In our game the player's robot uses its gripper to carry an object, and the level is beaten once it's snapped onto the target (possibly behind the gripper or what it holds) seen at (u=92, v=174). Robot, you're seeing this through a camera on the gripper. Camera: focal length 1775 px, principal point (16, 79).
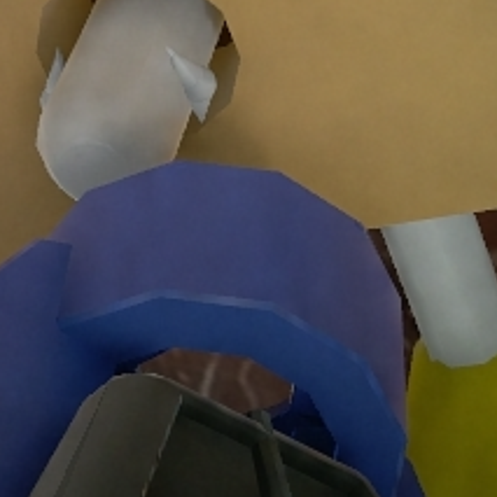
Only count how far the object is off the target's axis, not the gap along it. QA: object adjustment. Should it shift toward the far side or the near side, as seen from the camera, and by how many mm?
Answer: Far side, 2.7 mm
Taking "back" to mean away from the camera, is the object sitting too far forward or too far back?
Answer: too far forward
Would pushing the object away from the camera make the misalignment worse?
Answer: No
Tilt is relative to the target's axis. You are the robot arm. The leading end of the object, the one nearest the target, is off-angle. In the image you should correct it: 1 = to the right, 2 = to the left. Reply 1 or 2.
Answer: 1
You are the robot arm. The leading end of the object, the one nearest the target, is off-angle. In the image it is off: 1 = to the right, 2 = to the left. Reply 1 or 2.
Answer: 2
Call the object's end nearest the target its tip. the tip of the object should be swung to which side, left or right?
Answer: right
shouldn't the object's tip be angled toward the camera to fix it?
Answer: yes
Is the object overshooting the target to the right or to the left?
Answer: right
